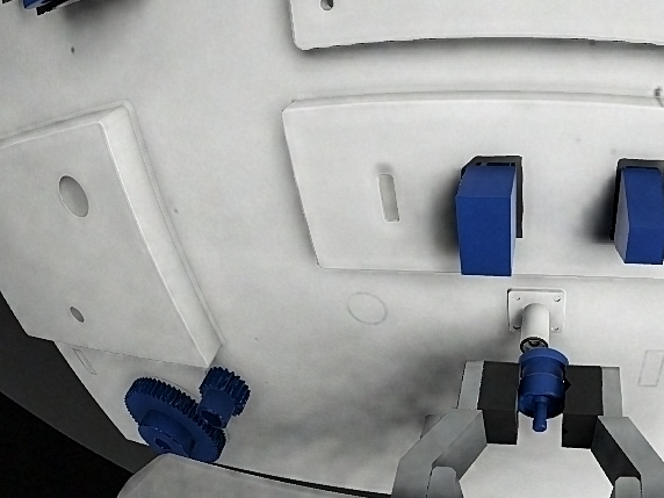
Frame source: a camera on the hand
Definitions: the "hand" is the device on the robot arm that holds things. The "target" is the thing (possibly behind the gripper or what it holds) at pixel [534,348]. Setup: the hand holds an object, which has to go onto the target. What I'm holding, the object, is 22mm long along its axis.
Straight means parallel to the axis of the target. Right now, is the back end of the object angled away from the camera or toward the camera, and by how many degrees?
Away from the camera, 3 degrees

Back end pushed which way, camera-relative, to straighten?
Toward the camera.

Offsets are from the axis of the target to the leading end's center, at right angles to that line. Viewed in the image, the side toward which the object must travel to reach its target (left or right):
Left

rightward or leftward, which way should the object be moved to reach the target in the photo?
leftward

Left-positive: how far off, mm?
-3 mm
